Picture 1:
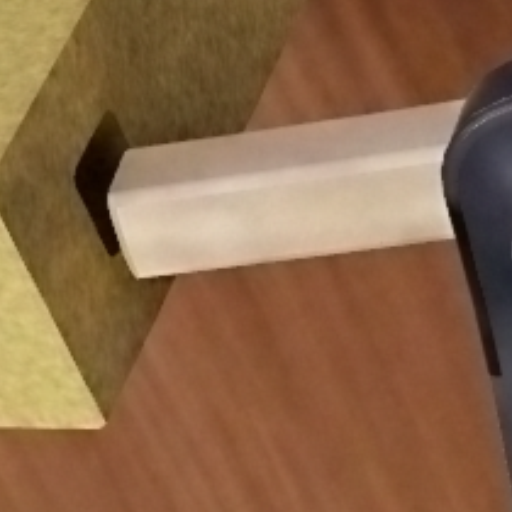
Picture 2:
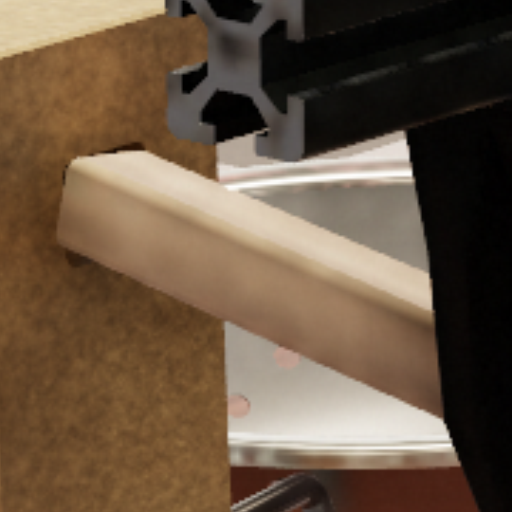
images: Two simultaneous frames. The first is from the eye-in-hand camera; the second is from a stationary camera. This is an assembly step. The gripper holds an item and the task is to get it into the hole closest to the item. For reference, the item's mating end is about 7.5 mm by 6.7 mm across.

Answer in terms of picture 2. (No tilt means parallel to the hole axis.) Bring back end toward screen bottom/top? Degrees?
Toward screen top, 9°
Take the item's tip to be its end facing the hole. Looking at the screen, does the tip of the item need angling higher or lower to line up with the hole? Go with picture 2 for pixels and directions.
Lower
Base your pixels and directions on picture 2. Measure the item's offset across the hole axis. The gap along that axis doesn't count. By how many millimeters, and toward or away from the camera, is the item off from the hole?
2.2 mm toward the camera.
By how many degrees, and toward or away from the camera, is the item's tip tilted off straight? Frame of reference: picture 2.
3 degrees, toward the camera.
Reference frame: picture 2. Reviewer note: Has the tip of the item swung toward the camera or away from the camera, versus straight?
The tip has swung 3° toward the camera.
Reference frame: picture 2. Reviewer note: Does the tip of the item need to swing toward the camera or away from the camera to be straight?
The tip needs to swing 3° away from the camera.
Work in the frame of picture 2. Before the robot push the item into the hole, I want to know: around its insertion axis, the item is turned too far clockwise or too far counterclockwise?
Too far clockwise
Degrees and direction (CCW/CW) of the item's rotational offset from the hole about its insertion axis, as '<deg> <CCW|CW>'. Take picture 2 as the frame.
7 CW
